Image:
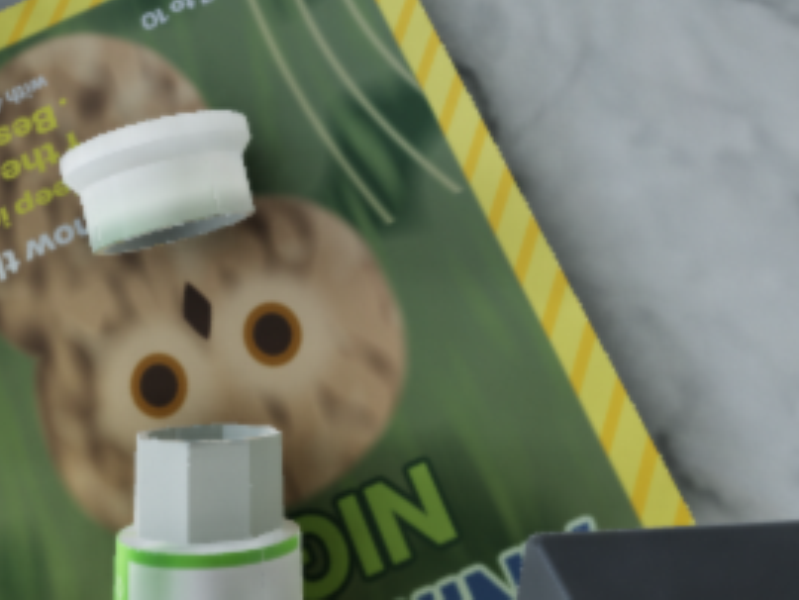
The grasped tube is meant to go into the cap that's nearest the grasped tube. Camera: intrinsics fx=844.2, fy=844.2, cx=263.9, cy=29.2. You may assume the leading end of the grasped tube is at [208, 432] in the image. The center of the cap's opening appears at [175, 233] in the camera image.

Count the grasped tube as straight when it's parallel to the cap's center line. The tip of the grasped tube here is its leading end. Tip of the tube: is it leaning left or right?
Right.
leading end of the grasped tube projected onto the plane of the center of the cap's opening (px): [164, 235]
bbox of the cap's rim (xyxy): [103, 213, 244, 252]
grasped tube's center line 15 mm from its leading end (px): [208, 538]
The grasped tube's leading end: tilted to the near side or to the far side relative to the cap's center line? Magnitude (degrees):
0°
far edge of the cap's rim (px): [176, 240]
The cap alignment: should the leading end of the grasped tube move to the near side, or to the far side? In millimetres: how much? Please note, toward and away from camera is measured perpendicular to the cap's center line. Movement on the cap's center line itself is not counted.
Unclear from this view: somewhere between 9 mm to the near side and 13 mm to the far side. A closer look or another angle would help.
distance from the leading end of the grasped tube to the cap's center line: 2 mm
